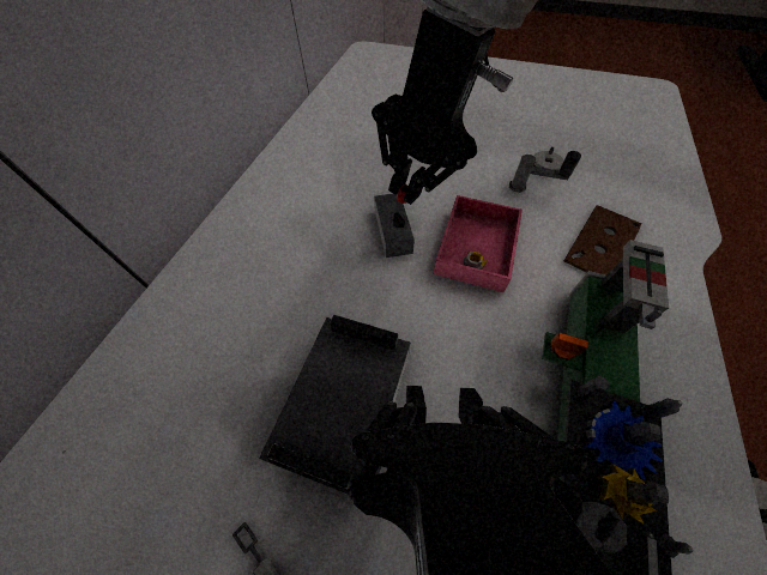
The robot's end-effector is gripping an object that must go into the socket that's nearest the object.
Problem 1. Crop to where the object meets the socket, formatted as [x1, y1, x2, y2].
[350, 150, 470, 270]
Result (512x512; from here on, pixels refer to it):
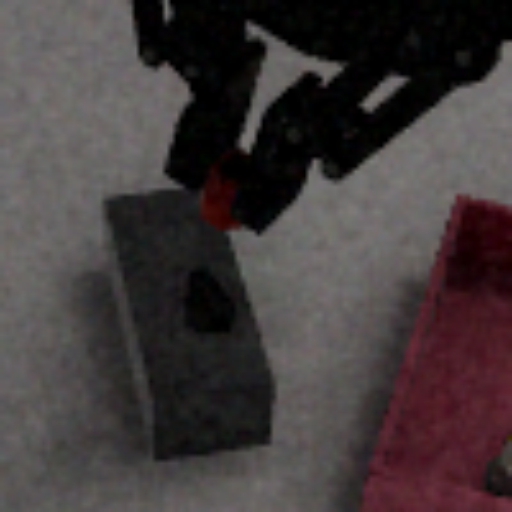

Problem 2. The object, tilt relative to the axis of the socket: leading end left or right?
Left

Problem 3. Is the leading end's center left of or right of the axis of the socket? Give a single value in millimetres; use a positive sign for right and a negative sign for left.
2.5

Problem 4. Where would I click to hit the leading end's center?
(220, 194)

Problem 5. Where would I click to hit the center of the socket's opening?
(206, 300)

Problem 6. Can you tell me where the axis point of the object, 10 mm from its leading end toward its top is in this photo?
(228, 165)

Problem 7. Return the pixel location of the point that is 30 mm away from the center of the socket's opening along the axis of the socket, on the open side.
(209, 211)

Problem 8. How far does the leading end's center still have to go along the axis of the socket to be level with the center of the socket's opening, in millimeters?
33.2 mm

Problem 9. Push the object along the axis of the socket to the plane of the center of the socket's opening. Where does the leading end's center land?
(216, 294)
